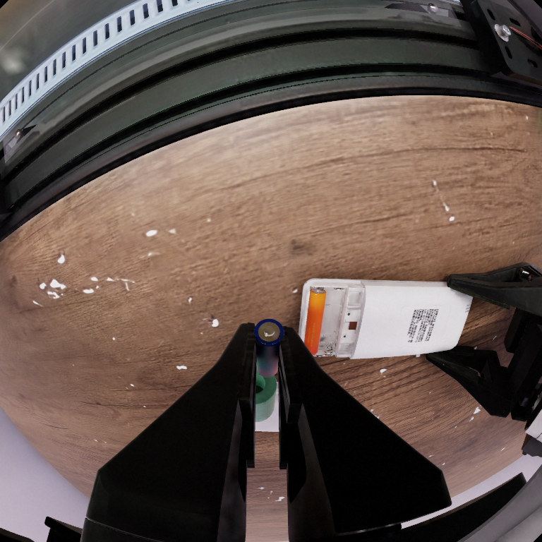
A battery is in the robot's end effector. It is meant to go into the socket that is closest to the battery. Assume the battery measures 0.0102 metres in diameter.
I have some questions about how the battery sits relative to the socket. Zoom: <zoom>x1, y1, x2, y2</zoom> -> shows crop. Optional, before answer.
<zoom>230, 310, 330, 410</zoom>
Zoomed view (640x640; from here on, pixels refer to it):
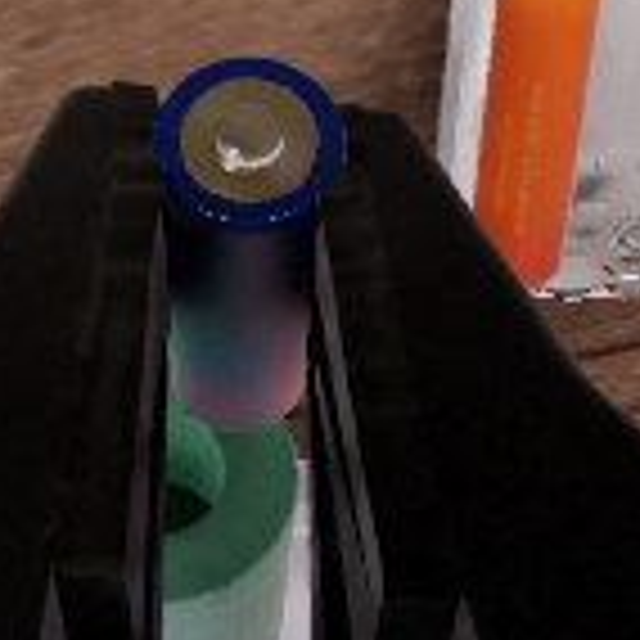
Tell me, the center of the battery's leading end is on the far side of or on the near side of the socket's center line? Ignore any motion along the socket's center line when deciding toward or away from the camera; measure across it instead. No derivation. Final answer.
far side
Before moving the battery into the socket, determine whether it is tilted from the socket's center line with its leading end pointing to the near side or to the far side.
far side
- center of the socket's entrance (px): (152, 469)
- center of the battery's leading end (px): (238, 370)
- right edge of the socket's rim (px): (225, 467)
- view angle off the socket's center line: 23°
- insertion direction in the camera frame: [-0.02, 0.74, 0.68]
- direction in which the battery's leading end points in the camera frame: [-0.03, 0.61, 0.79]
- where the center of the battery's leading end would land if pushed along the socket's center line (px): (237, 424)
